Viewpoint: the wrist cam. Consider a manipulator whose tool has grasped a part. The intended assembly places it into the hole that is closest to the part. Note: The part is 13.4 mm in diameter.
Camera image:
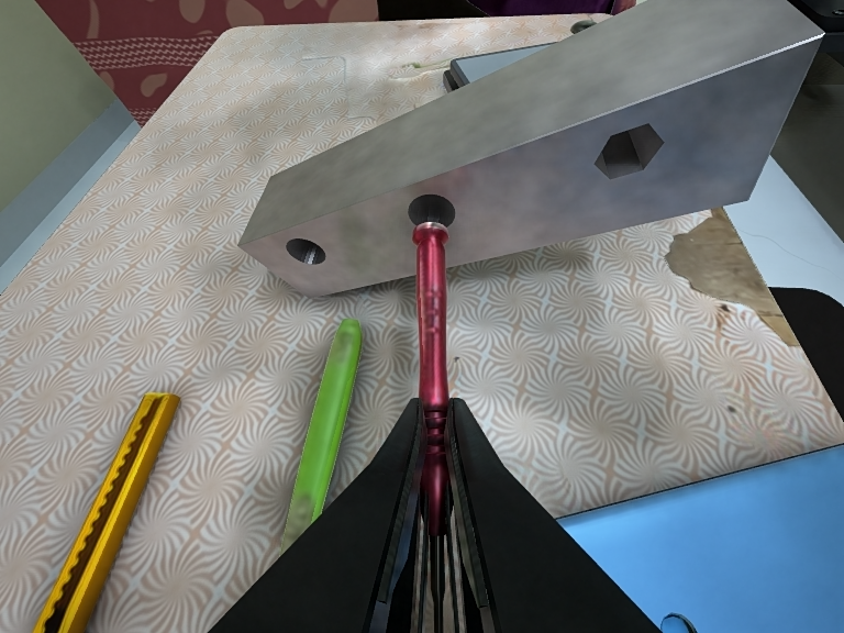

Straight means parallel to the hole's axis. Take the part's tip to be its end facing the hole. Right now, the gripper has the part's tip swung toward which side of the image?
Left

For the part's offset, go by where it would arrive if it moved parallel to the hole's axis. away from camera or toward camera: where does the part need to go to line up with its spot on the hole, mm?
toward camera, 2.0 mm

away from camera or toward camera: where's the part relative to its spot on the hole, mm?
away from camera, 2.0 mm

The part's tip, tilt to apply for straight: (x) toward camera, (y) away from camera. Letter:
y

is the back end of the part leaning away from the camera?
yes

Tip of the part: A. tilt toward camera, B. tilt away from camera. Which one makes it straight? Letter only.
B
